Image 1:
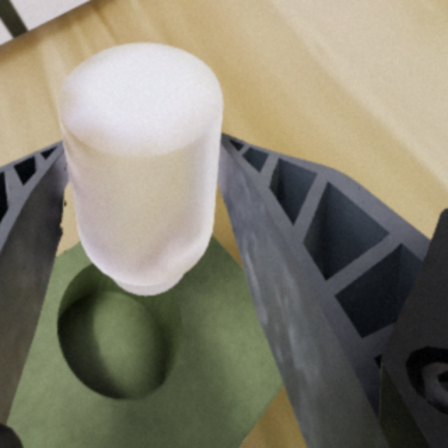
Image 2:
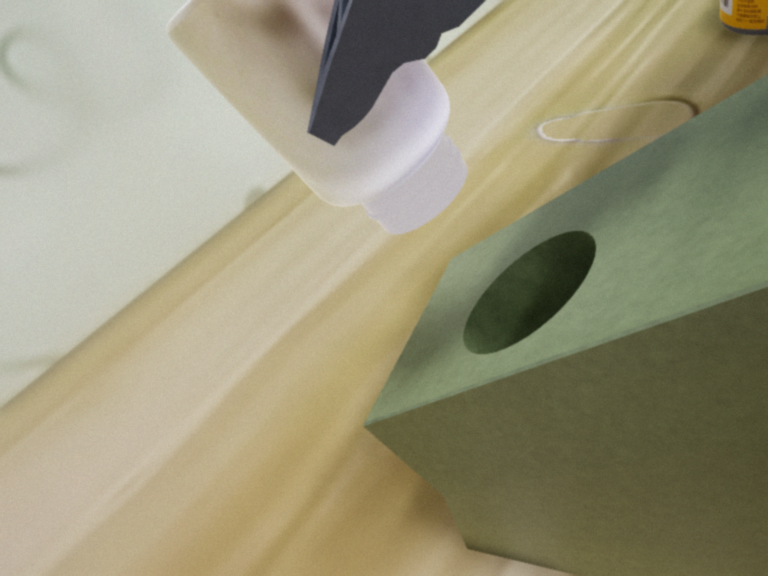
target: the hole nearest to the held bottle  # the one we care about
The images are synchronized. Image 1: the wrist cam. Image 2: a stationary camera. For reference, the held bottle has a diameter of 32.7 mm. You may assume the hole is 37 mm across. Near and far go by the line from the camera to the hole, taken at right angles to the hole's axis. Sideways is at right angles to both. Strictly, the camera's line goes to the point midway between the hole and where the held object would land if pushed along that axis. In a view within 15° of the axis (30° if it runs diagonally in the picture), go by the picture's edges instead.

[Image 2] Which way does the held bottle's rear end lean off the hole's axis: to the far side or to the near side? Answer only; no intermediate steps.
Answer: near side
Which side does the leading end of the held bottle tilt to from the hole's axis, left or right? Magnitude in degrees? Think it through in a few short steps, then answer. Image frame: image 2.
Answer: Leading end at (423,195)
30 mm back along its center line: (331,84)
If it were straight, that would be at (320,89)
The difference has a component of 11.0 px right
At about 5.22 px/mm, that's 11.0 / 5.22 = 2.1 mm
Its rear end leans asin(2.1 / 30) = 4° that way, so its leading end points left
Answer: 4 deg left
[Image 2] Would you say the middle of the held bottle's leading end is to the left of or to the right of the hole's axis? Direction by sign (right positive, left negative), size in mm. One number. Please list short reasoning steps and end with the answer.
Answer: Leading end at (423,195), hole at (525,290)
Gap along the axis ≈ 31.7 mm
Pushed straight in, it lands at (520,295)
Its miss has a component of 6.7 px left
Scale that way ≈ 4.52 px/mm
Offset = 6.7 / 4.52 = 1.5 mm
Answer: -1.5
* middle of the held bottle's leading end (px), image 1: (147,251)
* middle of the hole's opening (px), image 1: (121,320)
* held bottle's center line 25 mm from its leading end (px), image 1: (144,189)
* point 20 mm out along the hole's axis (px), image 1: (137,282)
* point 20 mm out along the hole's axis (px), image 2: (465,228)
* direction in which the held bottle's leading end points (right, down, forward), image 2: [0.61, 0.63, 0.49]
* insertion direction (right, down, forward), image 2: [0.70, 0.67, 0.24]
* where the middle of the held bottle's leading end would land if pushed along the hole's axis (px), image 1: (121,314)
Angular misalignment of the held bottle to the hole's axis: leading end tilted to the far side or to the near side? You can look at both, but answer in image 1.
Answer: far side
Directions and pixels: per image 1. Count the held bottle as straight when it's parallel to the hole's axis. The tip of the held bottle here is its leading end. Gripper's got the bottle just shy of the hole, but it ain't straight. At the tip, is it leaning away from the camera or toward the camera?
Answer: Away
